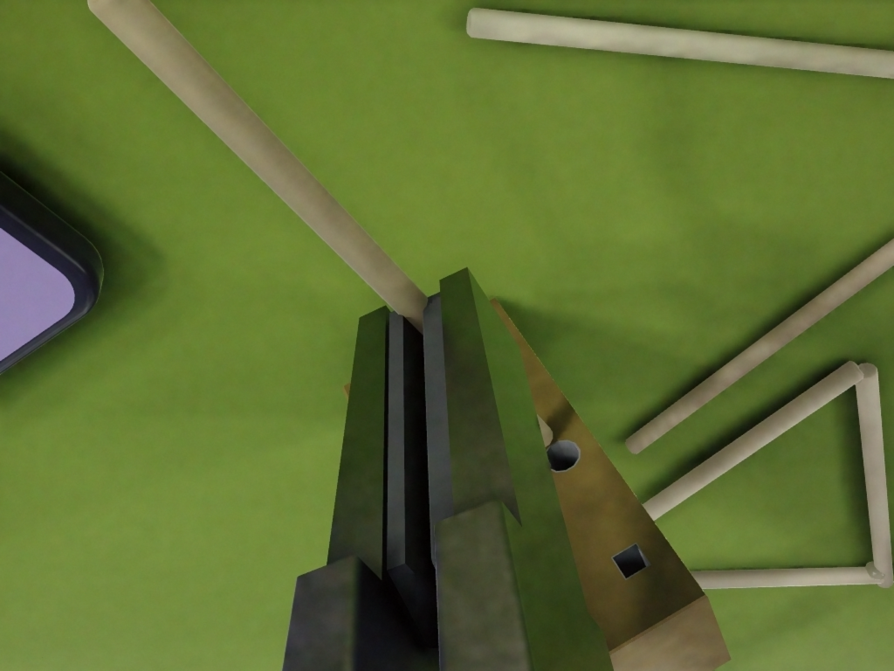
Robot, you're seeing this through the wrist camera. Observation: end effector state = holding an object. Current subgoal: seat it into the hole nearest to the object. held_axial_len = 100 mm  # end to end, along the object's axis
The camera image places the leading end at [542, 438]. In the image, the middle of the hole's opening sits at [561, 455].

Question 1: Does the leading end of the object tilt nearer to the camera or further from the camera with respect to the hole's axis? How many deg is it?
9° further

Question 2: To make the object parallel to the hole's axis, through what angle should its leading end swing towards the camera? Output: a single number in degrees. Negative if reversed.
9

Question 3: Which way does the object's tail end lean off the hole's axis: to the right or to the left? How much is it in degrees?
9° left

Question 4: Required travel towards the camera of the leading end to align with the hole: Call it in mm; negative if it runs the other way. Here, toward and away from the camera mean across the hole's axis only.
4.5

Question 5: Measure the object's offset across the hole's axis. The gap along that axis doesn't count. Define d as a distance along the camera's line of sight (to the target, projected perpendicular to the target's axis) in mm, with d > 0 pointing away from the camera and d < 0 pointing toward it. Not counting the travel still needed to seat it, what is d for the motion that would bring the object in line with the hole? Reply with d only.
-4.5

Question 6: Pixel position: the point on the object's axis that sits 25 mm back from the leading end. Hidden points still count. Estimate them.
[479, 373]

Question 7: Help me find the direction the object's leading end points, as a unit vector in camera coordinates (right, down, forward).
[0.44, 0.46, 0.77]

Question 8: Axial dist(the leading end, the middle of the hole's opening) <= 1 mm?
Yes

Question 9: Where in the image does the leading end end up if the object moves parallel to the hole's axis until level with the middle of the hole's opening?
[543, 440]
